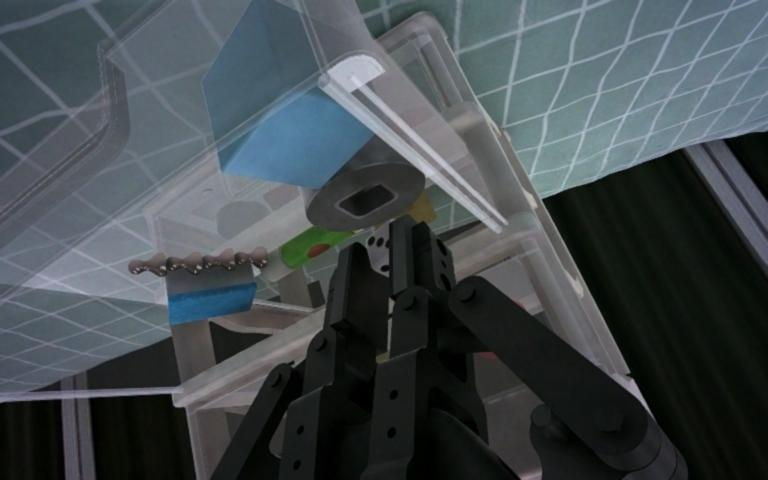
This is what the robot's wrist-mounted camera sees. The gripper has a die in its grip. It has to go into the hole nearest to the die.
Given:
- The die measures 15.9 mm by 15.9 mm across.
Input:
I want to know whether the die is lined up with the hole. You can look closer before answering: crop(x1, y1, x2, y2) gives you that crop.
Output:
crop(300, 150, 450, 300)
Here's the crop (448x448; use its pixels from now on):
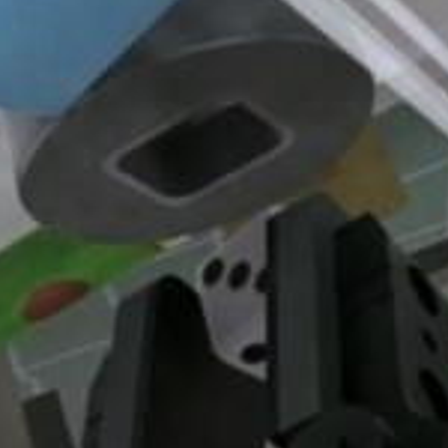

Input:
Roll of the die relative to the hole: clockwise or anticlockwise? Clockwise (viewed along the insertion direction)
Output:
anticlockwise

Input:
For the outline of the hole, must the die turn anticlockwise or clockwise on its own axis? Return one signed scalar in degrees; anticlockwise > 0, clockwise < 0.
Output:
-13

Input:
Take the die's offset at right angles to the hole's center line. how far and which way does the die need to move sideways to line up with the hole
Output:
4.0 mm left

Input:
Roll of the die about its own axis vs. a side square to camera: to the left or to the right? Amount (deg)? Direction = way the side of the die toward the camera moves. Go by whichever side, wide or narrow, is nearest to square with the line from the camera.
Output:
33 degrees left

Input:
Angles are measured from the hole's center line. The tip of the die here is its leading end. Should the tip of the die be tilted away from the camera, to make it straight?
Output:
No

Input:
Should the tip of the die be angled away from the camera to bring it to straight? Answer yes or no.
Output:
no

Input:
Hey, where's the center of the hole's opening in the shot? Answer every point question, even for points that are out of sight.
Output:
(201, 151)

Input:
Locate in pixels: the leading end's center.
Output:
(270, 255)

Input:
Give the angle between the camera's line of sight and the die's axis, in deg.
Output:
47

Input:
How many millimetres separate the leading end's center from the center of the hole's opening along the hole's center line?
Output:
17.8 mm

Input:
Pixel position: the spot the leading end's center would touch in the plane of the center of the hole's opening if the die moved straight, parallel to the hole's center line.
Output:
(228, 140)

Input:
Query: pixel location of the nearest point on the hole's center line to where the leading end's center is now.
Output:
(242, 266)
